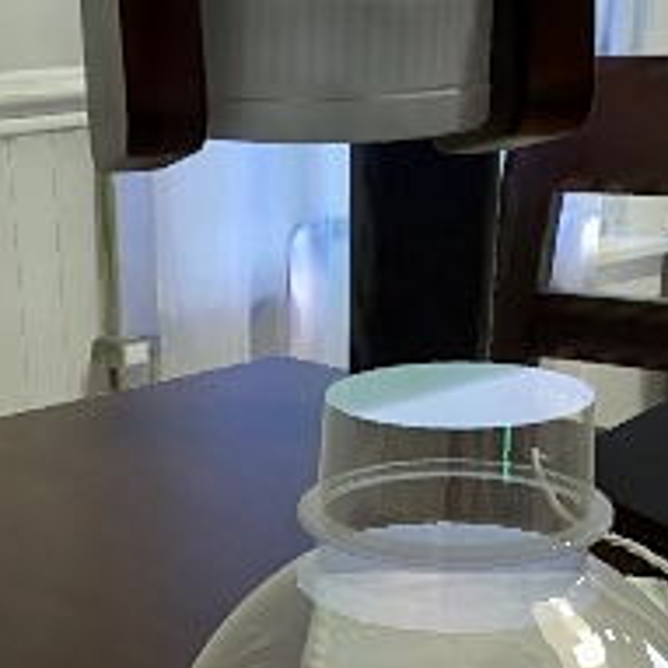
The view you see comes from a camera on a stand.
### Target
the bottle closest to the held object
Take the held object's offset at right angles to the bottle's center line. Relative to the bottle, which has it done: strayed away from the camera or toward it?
away
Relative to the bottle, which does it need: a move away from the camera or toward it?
toward
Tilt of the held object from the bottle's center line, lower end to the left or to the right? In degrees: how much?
1° left
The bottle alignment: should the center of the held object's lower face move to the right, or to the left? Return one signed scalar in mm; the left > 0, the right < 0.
-12.7
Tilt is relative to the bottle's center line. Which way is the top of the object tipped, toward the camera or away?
toward
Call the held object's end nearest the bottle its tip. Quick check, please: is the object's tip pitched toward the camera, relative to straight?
No
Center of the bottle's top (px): (457, 392)
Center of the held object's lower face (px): (322, 122)
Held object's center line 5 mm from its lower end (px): (324, 61)
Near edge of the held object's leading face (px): (314, 144)
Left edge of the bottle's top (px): (323, 393)
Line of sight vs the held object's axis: 83°
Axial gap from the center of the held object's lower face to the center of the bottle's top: 23.8 mm
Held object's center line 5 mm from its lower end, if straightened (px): (323, 61)
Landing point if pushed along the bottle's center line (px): (321, 386)
